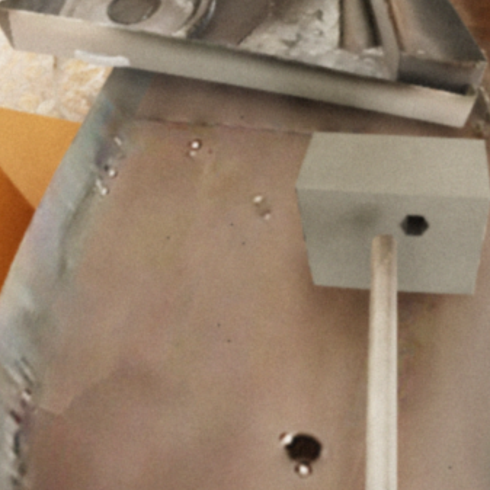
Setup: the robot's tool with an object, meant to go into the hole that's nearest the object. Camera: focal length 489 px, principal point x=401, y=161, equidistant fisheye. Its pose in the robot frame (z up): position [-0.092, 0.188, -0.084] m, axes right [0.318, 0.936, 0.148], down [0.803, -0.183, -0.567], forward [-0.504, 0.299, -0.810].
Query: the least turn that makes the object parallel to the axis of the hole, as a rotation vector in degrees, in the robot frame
[-3, -10, -6]
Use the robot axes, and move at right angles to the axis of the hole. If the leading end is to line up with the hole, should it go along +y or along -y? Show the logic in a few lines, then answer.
Move right ≈ 6.5 mm, along [0.40, 0.91, 0.10]
Move farther from the camera ≈ 3.2 mm, along [0.30, -0.02, -0.95]
y: 6.5 × 0.91 + 3.2 × -0.02 = 5.9 mm
Final answer: +y
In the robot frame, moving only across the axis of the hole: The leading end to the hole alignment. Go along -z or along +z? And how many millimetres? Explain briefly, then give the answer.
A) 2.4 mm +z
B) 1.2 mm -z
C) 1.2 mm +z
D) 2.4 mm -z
Move right ≈ 6.5 mm, along [0.40, 0.91, 0.10]
Move farther from the camera ≈ 3.2 mm, along [0.30, -0.02, -0.95]
z: 6.5 × 0.1 + 3.2 × -0.95 = -2.4 mm
Final answer: D
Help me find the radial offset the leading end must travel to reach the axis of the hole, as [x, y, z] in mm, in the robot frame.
[3.5, 5.9, -2.3]
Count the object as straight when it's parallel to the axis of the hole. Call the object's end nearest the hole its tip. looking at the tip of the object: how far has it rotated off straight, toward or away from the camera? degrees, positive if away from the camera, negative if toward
-11°
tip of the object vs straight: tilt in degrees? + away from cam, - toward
-11°
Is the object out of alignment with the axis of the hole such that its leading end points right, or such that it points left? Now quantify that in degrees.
Left, 5 degrees
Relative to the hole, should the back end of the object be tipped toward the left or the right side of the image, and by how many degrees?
Toward the left side, 5 degrees
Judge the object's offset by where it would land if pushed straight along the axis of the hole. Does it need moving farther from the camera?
Yes.
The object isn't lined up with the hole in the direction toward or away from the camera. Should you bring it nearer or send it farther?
Farther
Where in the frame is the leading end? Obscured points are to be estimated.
x=384, y=240
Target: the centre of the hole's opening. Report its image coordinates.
x=414, y=225
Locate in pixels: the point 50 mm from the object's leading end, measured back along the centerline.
x=381, y=471
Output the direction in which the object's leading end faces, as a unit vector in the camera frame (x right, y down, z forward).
[0.00, -0.75, 0.66]
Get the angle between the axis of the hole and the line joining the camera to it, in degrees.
46 degrees
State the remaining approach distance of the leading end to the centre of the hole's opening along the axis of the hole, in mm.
8.6 mm
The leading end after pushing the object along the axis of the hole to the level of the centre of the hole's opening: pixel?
x=387, y=213
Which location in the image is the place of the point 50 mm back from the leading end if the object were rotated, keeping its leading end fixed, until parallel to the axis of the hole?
x=358, y=460
